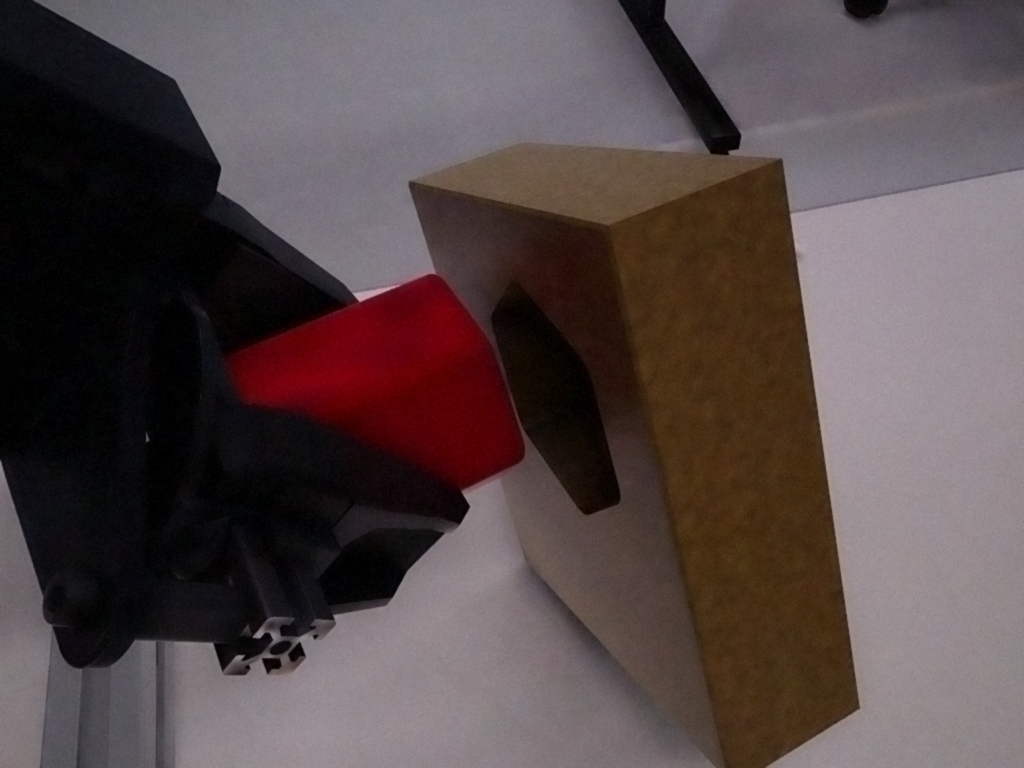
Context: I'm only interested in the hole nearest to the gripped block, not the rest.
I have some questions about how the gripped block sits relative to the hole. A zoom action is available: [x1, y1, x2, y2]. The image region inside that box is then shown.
[230, 140, 720, 630]
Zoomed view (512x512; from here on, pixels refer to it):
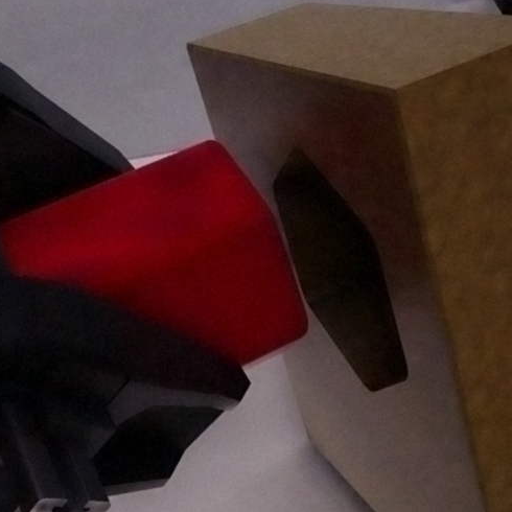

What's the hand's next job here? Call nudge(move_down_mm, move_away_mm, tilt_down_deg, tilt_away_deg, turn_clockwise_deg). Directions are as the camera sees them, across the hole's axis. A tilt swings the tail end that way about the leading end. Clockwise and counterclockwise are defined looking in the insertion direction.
nudge(10.2, -15.1, -1, -1, 0)
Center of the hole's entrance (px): (334, 274)
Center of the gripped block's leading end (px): (257, 244)
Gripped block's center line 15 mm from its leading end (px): (183, 277)
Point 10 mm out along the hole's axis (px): (282, 297)
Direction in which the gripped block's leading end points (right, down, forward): [0.88, -0.40, 0.26]
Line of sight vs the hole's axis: 72°
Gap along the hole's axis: 0.0065 m
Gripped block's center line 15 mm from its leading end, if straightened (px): (182, 276)
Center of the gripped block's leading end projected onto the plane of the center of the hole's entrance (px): (288, 231)
